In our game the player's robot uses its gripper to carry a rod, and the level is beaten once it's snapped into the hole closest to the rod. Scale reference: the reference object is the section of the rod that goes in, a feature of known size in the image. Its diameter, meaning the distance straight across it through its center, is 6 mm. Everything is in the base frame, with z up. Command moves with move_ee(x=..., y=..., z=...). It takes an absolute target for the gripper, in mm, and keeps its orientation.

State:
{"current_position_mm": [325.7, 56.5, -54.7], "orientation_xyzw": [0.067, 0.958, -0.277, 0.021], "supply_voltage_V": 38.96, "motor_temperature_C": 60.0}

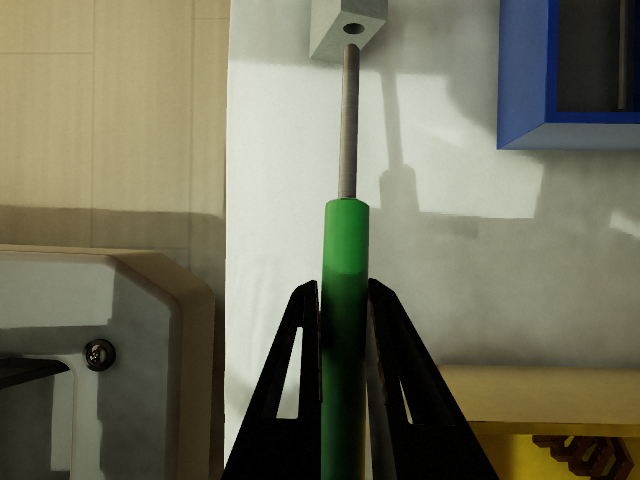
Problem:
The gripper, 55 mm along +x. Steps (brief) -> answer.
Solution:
Now at [325.7, 56.5, -54.7]
Move by [55.0, 0.0, 0.0]
x: 325.7 + 55.0 = 380.7
y: 56.5 + 0.0 = 56.5
z: -54.7 + 0.0 = -54.7
Answer: move_ee(x=380.7, y=56.5, z=-54.7)
